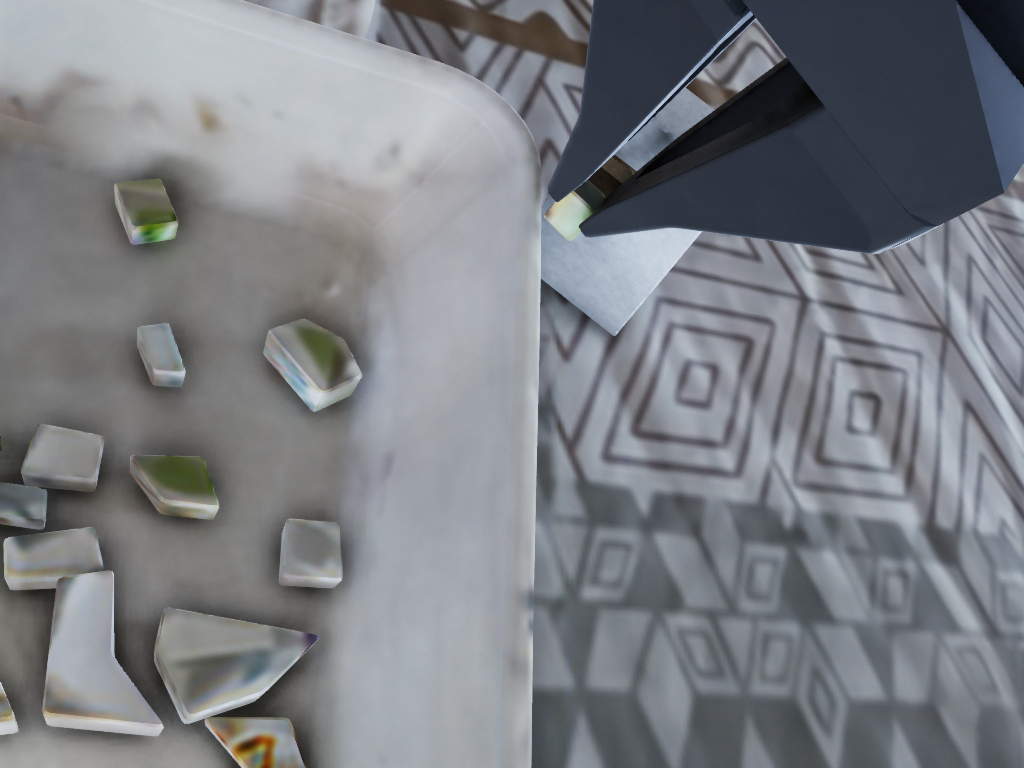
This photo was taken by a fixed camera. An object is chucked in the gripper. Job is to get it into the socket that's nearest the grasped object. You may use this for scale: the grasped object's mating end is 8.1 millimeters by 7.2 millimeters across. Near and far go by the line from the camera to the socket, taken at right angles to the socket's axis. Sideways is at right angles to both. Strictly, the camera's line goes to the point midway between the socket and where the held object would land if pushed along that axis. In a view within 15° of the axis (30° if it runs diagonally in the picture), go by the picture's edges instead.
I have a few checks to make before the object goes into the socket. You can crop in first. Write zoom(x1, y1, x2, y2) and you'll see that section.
zoom(530, 80, 700, 250)
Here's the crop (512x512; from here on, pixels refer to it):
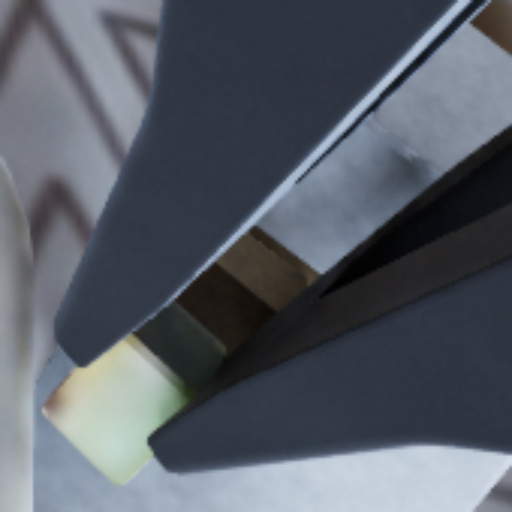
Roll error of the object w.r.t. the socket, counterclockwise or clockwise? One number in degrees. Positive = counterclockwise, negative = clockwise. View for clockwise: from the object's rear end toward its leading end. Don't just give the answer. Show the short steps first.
Across its leading end, its midline runs from [122, 327] to [191, 392]
Matched to the socket, that would run from [118, 332] to [195, 387]
So it's rolled about 8° clockwise
Answer: -8
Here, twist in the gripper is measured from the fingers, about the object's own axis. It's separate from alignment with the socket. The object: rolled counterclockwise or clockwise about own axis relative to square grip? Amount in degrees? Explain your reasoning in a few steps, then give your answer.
Across its leading end, its midline runs from [122, 327] to [191, 392]
Square in the fingers, that would run from [126, 324] to [187, 396]
So it's rolled about 7° counterclockwise
Answer: 7° counterclockwise
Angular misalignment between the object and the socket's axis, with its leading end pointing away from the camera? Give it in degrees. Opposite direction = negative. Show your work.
If it were straight, the object would be seen about 41° from end-on
It's seen about 18° from end-on
Its rear end leans 41 - 18 = 23° toward the camera, so its leading end points away from the camera
Answer: 23
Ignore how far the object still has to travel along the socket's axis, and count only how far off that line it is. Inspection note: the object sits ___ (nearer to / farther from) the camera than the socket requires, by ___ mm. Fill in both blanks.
Nearer to, 2.8 mm
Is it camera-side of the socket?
Yes.
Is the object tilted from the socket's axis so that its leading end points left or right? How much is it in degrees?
2° left
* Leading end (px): [157, 360]
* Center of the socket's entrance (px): [227, 289]
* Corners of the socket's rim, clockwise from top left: [207, 199], [310, 280], [246, 375], [147, 297]
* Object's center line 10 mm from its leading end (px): [127, 398]
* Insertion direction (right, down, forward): [0.52, -0.61, 0.61]
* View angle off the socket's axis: 39°
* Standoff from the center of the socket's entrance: 13.8 mm
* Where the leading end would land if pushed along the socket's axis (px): [248, 265]
